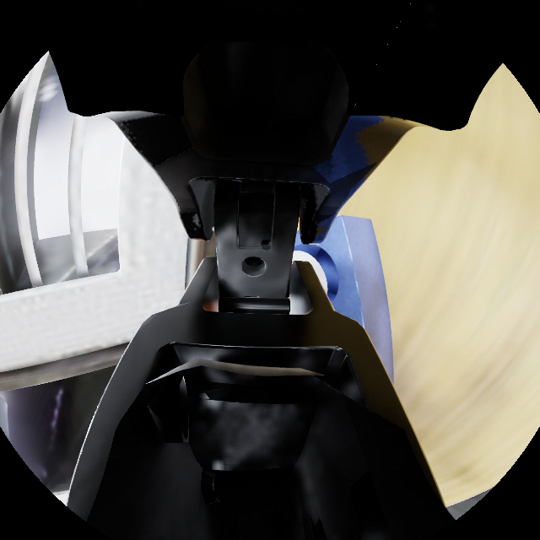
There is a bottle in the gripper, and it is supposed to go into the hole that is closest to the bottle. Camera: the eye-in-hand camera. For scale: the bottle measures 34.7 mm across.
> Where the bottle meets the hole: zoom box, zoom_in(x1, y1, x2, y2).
zoom_in(240, 220, 380, 360)
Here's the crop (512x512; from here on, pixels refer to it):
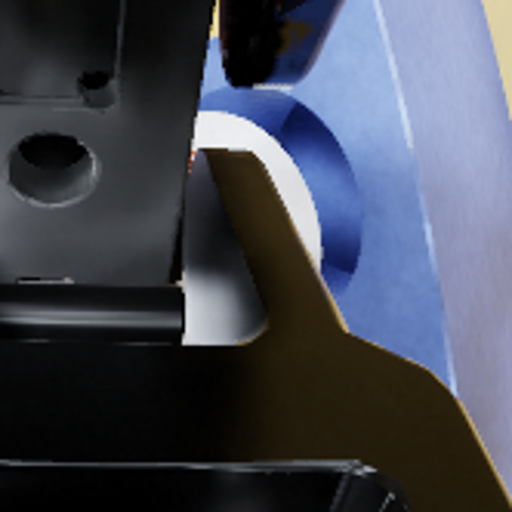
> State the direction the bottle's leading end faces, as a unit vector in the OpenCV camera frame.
[0.76, -0.16, 0.63]
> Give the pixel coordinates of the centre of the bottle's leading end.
[223, 233]
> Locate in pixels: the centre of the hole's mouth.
[249, 212]
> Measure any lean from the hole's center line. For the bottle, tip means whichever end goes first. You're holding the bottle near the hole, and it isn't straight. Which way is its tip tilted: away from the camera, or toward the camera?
toward
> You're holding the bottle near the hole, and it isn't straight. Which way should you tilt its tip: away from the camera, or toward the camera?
away
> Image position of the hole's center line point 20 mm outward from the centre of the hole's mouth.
[162, 239]
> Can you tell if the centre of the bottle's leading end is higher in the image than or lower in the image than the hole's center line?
Lower
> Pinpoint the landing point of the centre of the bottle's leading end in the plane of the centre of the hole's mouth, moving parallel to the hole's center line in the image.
[262, 220]
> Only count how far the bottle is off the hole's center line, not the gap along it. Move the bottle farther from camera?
Yes
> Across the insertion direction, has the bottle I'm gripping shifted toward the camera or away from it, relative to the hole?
It has shifted toward the camera.
